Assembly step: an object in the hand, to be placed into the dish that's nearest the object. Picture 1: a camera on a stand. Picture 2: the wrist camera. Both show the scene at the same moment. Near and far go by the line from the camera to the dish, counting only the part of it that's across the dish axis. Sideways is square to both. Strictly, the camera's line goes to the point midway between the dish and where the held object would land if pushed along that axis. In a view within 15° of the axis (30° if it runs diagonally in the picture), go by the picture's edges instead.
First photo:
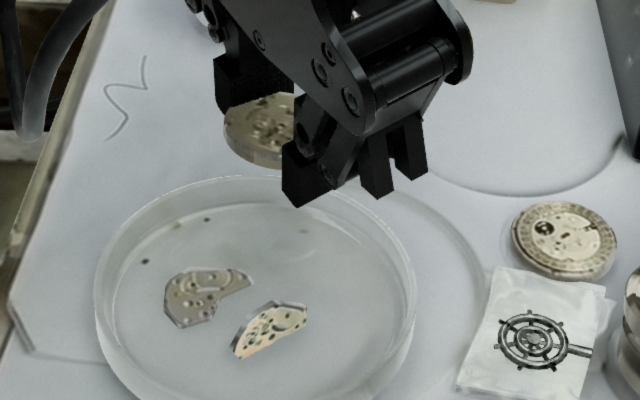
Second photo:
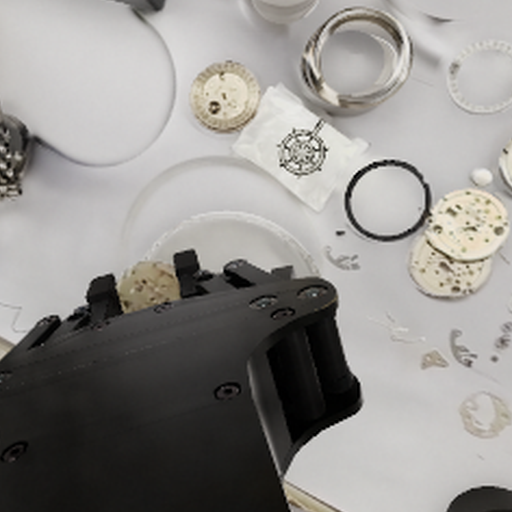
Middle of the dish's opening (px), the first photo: (256, 282)
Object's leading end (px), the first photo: (279, 134)
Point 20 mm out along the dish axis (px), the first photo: (258, 222)
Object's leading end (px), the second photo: (153, 298)
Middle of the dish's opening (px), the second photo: (225, 312)
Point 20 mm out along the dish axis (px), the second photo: (220, 330)
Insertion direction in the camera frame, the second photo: [0.20, -0.11, 0.97]
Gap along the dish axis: 24.9 mm
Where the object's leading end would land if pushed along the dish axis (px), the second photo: (167, 280)
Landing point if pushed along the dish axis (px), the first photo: (276, 209)
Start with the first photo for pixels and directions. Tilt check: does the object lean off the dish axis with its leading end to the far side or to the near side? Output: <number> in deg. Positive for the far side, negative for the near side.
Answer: -3
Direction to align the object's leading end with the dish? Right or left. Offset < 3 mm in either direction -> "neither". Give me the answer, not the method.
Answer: Left
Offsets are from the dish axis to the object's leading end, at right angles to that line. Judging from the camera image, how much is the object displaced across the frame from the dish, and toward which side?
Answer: 4.2 mm toward the right
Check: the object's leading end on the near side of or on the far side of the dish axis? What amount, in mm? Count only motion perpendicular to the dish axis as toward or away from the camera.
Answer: 24.9 mm to the far side
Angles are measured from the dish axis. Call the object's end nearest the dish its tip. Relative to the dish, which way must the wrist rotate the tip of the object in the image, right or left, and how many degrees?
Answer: Right, 5 degrees
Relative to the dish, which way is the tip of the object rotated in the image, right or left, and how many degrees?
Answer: Left, 5 degrees
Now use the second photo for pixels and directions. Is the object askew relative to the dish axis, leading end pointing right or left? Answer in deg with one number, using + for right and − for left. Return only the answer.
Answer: 4
